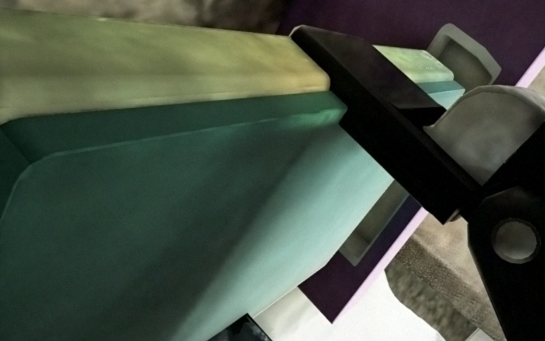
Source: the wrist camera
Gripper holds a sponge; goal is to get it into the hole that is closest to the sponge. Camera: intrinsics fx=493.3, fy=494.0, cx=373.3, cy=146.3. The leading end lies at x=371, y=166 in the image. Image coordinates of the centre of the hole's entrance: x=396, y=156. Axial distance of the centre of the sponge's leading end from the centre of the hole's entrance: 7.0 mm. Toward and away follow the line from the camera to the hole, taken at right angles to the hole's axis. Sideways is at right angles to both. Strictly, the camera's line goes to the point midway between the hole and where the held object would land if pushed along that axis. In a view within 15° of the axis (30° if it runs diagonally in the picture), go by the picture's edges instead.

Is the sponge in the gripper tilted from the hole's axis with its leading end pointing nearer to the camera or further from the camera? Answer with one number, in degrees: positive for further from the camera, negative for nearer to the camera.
6.5
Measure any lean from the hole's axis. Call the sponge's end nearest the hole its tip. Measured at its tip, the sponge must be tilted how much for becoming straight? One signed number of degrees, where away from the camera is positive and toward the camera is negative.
-6.5°
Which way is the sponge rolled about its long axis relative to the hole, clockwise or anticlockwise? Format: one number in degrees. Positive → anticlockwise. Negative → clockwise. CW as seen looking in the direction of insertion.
-1.9
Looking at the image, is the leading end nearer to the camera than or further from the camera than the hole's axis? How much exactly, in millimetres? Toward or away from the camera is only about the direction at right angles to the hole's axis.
5 mm further
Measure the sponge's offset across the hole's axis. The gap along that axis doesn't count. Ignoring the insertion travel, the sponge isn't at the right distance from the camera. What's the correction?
Bring it closer to the camera.
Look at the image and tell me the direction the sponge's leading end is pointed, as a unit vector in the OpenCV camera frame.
[0.41, -0.14, 0.90]
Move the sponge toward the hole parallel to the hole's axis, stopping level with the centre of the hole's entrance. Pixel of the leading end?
x=382, y=161
